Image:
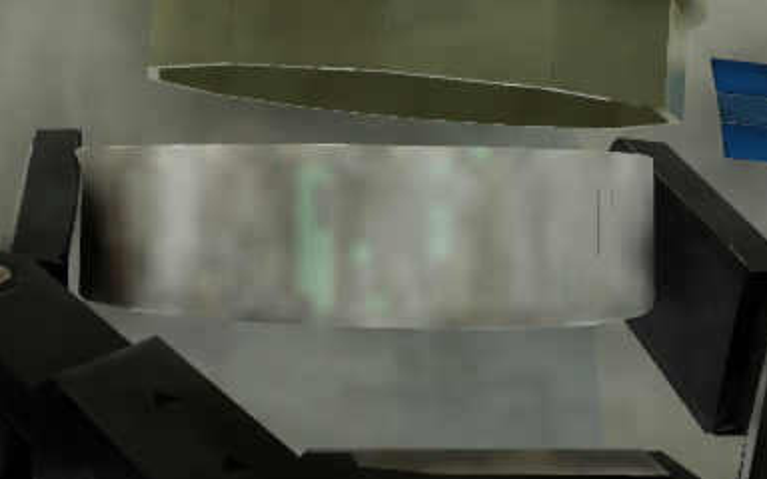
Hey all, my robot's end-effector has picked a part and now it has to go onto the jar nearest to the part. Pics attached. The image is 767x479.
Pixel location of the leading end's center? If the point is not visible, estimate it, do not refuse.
(351, 154)
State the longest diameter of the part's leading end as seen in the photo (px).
578
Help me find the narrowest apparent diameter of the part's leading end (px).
20
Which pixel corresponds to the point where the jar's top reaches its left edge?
(145, 78)
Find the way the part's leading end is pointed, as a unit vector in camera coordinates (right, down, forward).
[0.02, -0.99, 0.12]
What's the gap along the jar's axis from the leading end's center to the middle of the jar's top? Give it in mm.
7.3 mm
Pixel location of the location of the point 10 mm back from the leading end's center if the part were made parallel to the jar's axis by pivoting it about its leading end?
(344, 228)
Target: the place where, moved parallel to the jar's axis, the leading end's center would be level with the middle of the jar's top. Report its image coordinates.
(356, 100)
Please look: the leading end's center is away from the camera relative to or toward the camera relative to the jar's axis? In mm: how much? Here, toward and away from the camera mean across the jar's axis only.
Hard to tell from this view: probably between 3.0 mm toward and 13.0 mm away. I'd look again from closer, or from another side.
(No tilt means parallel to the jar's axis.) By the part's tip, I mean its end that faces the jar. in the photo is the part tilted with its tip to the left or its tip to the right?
left
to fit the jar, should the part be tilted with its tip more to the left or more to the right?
right
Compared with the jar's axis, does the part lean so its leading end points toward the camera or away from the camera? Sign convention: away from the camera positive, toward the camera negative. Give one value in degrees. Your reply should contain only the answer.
0
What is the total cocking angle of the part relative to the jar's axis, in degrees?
5
